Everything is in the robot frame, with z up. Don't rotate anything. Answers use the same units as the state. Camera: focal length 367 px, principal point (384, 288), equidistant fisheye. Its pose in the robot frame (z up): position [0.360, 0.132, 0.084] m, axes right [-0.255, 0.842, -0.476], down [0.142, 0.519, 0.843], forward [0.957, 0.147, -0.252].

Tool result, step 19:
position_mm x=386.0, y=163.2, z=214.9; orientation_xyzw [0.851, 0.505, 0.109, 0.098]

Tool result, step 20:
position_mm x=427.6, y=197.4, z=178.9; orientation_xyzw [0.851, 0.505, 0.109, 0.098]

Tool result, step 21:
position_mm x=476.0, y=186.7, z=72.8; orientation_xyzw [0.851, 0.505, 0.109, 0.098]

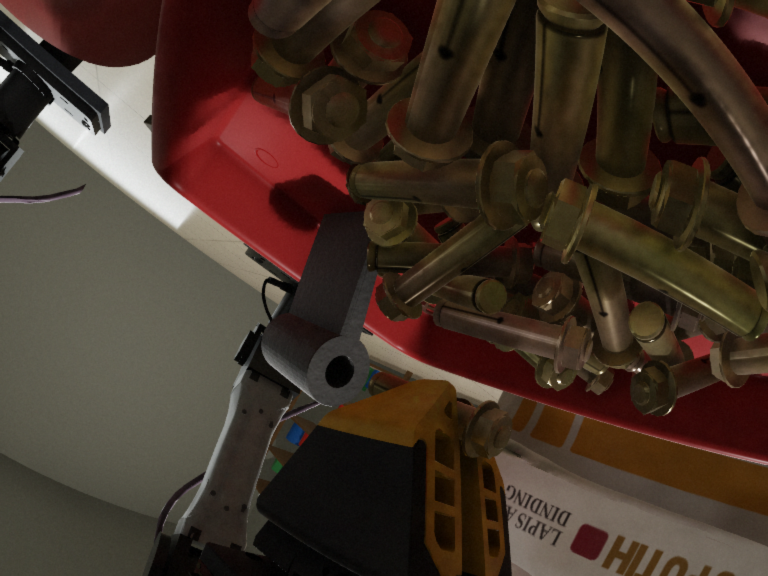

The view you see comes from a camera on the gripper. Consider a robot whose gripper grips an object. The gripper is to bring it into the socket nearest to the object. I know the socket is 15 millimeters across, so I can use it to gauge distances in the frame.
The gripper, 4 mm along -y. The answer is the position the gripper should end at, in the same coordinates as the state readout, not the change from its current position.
x=476.0, y=182.7, z=72.8
